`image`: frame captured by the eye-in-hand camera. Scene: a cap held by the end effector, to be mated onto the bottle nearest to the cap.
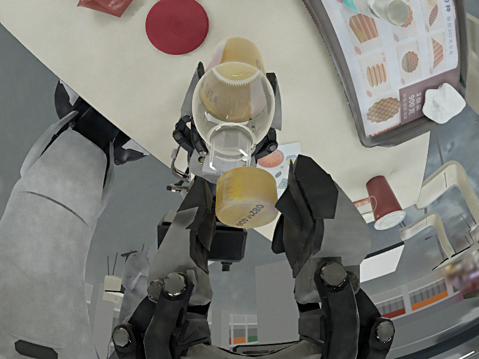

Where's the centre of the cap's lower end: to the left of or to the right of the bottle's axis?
Right

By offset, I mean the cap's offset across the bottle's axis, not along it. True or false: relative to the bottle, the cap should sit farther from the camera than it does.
True

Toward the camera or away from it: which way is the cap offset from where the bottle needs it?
Toward

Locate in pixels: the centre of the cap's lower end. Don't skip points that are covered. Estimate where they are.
[246, 185]

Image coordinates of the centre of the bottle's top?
[229, 162]

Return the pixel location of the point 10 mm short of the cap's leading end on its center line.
[246, 202]

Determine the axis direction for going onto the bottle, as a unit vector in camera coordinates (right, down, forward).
[0.00, -0.78, 0.62]

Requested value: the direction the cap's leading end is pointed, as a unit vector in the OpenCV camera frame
[0.00, -0.79, 0.61]

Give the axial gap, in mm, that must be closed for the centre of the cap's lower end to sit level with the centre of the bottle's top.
16.9 mm

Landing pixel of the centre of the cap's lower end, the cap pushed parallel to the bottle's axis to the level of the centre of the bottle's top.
[245, 160]

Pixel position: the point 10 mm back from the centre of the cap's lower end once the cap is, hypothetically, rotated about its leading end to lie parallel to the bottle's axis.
[246, 202]
